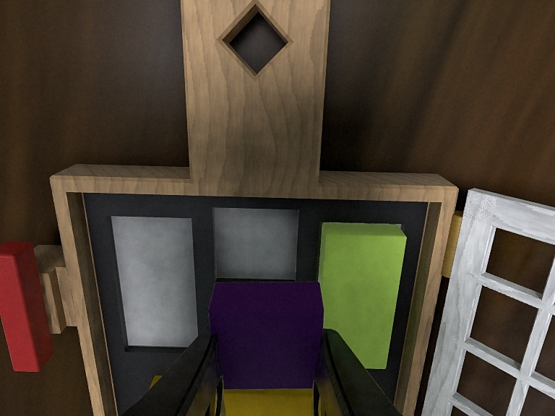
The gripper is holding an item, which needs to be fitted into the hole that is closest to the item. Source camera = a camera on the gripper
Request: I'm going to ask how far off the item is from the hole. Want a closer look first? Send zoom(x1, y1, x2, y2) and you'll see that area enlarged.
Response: zoom(140, 130, 420, 410)
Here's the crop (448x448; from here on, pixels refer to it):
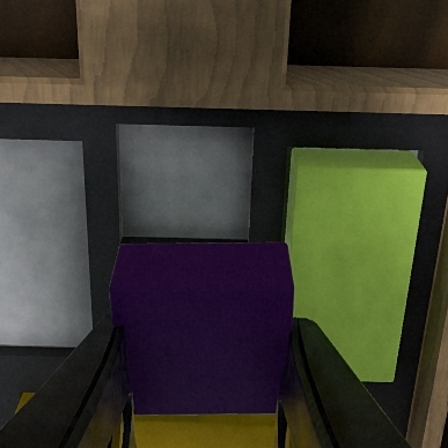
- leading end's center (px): [205, 305]
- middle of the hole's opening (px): [184, 188]
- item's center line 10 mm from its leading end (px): [203, 350]
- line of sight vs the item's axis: 42.8 deg
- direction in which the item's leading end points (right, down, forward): [0.00, -0.44, 0.90]
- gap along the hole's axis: 0.0352 m
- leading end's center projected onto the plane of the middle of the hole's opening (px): [210, 208]
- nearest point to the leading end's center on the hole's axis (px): [171, 280]

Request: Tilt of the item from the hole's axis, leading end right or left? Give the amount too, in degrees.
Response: left, 0.9 deg

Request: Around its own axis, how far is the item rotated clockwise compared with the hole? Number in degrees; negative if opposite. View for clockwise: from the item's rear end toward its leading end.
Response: -2.2

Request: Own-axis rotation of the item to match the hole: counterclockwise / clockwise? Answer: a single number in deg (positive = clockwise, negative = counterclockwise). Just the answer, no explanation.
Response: 2.2

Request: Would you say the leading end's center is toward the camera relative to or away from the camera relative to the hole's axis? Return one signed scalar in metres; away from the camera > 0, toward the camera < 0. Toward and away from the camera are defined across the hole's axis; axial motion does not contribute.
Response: 0.0044

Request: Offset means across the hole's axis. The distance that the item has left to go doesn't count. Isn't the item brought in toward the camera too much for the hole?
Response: No

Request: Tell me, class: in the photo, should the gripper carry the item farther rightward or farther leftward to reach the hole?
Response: It should carry it farther leftward.

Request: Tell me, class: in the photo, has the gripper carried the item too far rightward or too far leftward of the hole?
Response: It has carried it too far rightward.

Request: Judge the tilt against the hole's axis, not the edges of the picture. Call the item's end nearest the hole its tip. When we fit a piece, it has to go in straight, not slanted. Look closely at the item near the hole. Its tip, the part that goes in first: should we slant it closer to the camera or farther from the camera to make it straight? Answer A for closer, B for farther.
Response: B
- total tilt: 6.0 deg
